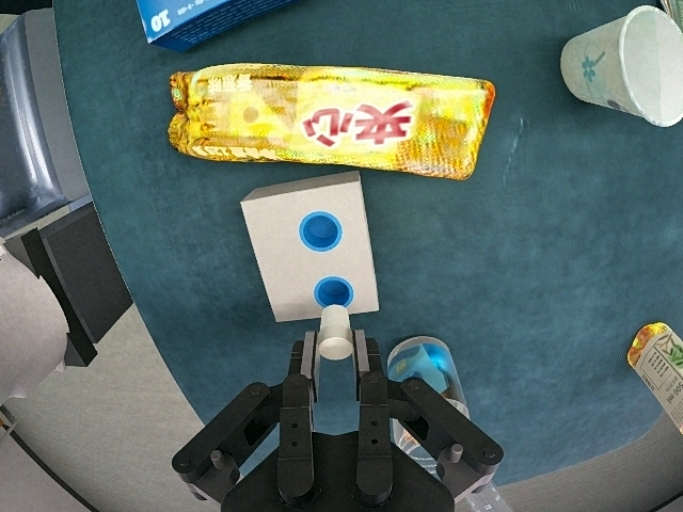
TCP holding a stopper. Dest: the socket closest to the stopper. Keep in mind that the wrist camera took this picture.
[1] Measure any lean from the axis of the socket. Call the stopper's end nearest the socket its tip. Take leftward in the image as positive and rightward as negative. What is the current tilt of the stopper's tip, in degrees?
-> 5°

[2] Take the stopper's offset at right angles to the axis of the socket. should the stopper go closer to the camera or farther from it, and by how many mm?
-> farther from the camera, 2 mm

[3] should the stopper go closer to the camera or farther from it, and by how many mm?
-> farther from the camera, 2 mm

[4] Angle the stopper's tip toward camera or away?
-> away

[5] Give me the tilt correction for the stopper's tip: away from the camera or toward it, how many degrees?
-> Away from the camera, 10°

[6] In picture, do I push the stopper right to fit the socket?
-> No

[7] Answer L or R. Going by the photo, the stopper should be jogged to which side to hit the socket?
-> L

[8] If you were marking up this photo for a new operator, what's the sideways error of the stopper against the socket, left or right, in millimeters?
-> Right, 2 mm
